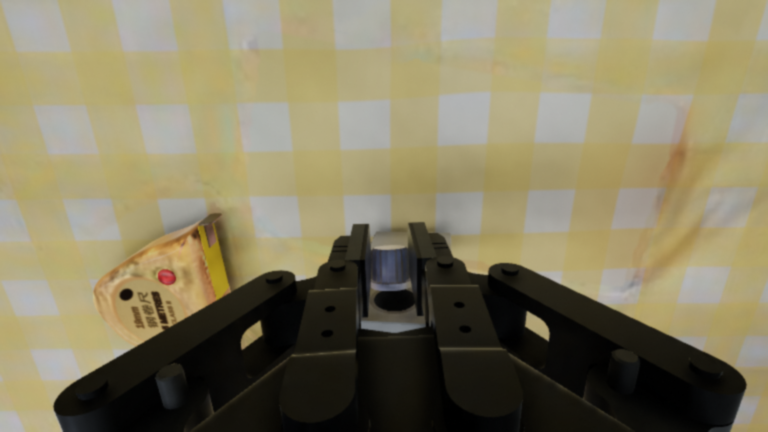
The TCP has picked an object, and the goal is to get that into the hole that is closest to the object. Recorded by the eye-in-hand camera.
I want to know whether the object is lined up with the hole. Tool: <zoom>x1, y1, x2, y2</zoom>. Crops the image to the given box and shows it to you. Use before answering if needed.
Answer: <zoom>320, 230, 440, 350</zoom>
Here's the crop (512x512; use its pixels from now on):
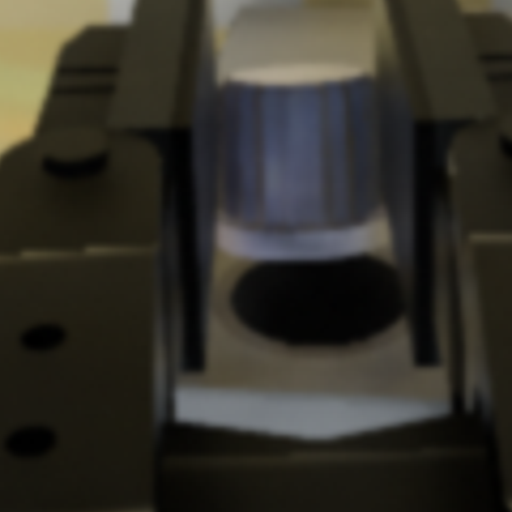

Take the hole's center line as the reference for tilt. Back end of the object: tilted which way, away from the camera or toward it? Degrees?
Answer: Away from the camera, 17°

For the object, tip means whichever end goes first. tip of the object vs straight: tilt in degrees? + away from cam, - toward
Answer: -17°

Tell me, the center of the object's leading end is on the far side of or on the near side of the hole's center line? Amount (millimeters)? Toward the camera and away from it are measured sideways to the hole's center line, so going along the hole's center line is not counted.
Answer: near side, 0.1 mm
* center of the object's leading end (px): [303, 239]
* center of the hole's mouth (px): [320, 294]
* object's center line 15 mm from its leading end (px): [297, 87]
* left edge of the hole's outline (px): [230, 297]
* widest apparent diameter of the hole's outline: 180 px
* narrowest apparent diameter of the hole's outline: 98 px
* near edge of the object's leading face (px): [303, 260]
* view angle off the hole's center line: 58 degrees
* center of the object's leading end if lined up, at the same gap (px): [318, 237]
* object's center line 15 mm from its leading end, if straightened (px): [297, 100]
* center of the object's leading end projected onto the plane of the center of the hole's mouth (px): [305, 296]
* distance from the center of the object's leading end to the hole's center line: 1.5 mm
